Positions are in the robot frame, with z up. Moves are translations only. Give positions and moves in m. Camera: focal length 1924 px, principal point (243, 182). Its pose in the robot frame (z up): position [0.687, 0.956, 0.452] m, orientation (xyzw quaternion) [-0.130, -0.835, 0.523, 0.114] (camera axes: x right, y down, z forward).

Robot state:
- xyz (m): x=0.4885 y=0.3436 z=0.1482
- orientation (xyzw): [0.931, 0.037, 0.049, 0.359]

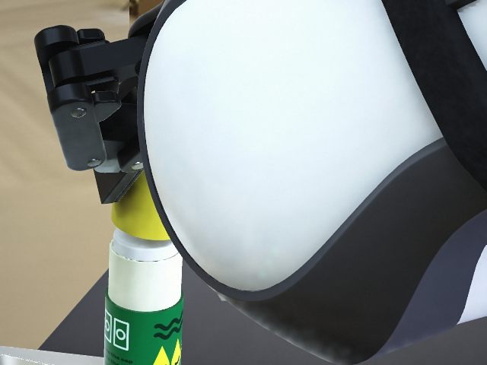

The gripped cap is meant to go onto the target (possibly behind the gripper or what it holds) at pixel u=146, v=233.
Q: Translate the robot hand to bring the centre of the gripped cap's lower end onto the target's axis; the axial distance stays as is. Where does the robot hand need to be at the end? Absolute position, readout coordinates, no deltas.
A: x=0.4911 y=0.3447 z=0.1482
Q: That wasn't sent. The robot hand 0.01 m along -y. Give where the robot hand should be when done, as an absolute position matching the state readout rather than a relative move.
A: x=0.4885 y=0.3336 z=0.1482
